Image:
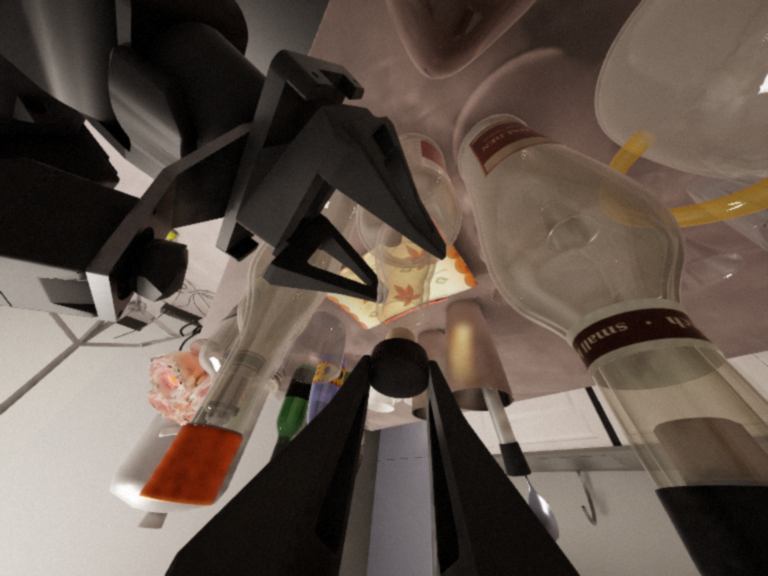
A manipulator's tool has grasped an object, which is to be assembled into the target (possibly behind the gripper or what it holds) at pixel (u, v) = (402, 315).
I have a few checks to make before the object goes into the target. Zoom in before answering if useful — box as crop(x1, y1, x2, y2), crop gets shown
crop(310, 270, 440, 400)
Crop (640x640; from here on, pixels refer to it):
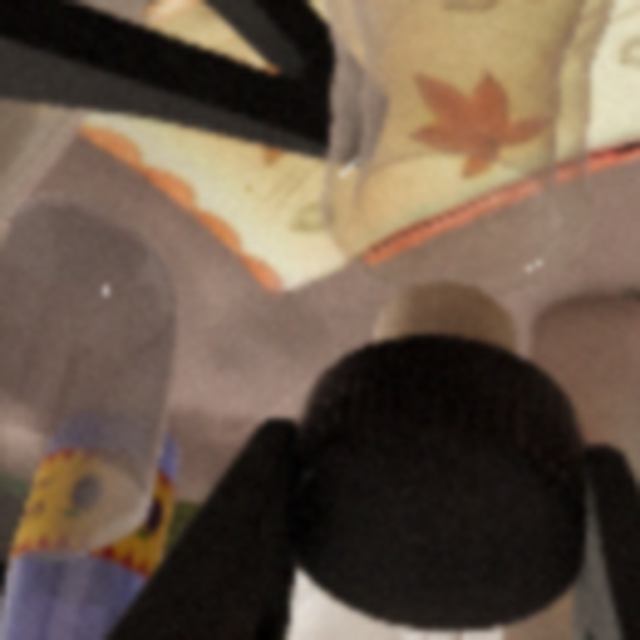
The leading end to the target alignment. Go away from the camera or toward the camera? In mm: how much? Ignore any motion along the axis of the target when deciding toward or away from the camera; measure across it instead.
6.9 mm toward
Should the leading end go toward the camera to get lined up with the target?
Yes
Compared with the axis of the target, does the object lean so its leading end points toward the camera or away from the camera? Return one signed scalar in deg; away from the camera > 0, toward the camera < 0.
14
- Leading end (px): (446, 329)
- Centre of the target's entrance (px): (453, 224)
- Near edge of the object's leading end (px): (449, 276)
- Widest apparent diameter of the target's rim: 207 px
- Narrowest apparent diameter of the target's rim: 126 px
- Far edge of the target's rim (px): (450, 284)
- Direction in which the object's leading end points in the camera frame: [0.11, -0.52, 0.85]
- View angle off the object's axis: 44°
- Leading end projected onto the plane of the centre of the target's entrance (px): (450, 261)
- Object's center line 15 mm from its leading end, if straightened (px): (439, 457)
